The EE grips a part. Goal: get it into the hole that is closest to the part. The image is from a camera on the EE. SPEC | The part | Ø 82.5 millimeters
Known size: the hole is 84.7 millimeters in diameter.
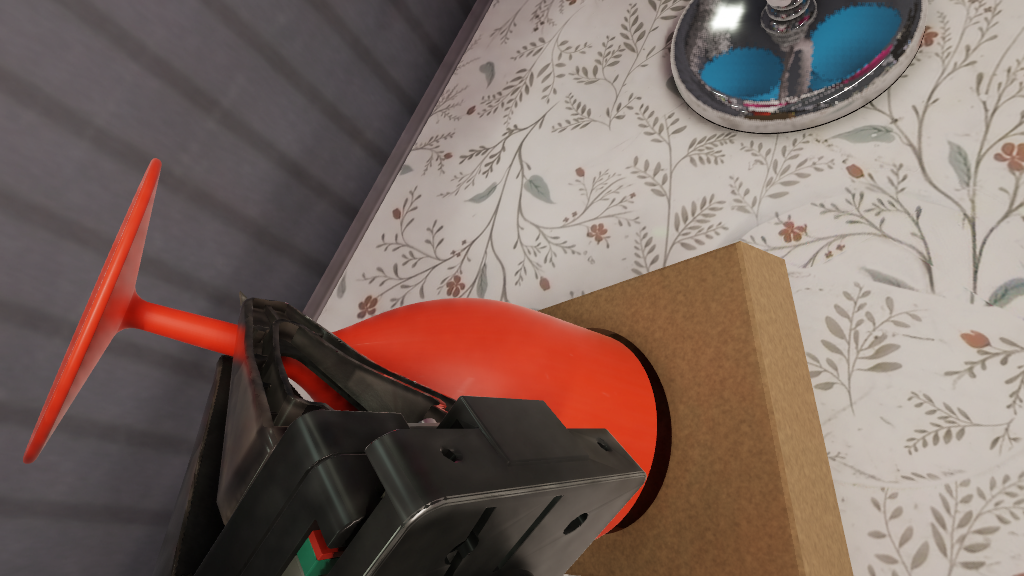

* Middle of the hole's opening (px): (585, 427)
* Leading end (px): (573, 433)
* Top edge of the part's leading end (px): (583, 335)
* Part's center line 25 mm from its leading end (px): (527, 420)
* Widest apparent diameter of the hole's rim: 207 px
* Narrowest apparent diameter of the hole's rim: 153 px
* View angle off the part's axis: 46 deg
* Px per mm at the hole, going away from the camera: 1.8
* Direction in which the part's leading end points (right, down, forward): [0.76, 0.33, 0.56]

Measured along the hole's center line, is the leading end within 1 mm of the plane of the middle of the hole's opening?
No
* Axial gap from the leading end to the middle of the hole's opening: 1.3 cm
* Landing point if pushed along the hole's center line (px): (595, 433)
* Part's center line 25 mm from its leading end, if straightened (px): (528, 433)

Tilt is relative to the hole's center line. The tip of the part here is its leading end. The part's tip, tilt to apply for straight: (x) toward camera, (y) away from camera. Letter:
y

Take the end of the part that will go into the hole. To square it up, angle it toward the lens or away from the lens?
Away from the lens

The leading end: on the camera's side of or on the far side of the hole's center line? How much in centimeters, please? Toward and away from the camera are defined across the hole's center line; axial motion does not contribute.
0.5 cm to the camera's side

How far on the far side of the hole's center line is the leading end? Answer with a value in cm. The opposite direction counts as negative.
-0.5

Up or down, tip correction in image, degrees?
Up 11°
